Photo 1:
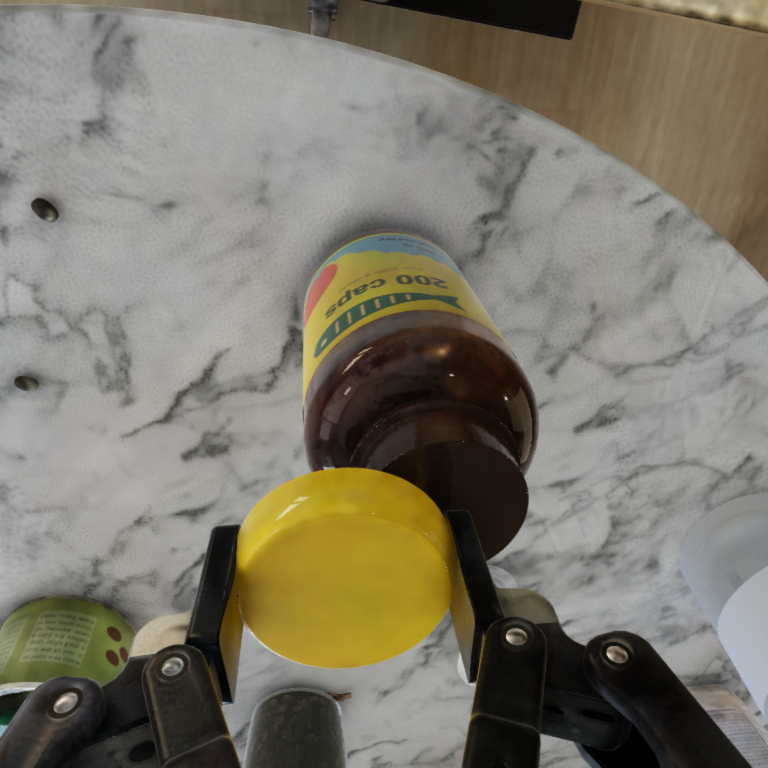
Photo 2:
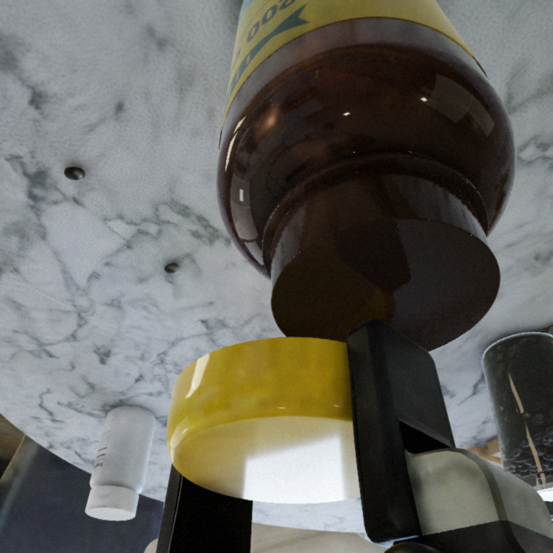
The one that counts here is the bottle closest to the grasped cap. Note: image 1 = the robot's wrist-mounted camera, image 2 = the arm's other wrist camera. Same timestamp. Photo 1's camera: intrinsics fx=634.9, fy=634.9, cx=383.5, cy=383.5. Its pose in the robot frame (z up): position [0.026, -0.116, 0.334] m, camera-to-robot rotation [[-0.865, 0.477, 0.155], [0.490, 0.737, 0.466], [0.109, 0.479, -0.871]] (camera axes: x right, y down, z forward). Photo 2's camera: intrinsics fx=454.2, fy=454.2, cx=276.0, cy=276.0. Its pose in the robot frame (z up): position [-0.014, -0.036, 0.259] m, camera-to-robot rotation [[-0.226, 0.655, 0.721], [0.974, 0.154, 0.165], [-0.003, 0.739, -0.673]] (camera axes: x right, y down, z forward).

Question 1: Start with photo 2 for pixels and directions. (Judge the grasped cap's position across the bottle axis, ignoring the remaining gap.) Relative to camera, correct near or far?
Near
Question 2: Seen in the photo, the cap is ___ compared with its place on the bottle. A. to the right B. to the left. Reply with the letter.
B
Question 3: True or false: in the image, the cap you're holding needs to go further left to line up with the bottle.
False
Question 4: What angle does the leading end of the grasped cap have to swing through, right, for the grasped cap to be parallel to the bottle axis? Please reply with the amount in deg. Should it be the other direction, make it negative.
-0.9
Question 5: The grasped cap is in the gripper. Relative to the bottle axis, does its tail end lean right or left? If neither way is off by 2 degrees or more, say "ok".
ok
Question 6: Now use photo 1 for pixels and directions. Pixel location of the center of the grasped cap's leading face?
(344, 554)
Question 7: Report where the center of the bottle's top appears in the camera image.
(445, 512)
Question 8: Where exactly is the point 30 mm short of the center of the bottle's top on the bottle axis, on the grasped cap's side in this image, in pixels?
(468, 593)
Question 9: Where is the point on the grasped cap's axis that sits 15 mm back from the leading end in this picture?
(346, 598)
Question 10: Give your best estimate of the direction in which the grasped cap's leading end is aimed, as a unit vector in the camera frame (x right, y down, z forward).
[-0.10, -0.47, 0.88]
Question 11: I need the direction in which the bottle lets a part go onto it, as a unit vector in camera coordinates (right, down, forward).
[-0.11, -0.48, 0.87]
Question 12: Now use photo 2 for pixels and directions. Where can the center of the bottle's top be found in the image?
(382, 304)
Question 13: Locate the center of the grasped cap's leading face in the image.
(293, 403)
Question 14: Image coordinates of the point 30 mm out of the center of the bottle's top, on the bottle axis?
(408, 437)
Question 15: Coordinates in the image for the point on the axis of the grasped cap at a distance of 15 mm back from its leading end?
(293, 468)
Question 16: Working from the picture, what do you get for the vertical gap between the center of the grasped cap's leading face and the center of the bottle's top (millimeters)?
12 mm
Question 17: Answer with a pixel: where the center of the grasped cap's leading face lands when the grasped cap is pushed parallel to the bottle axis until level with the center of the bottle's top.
(291, 358)
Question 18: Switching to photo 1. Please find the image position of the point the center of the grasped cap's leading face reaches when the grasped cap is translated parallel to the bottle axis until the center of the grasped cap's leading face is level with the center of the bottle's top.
(341, 522)
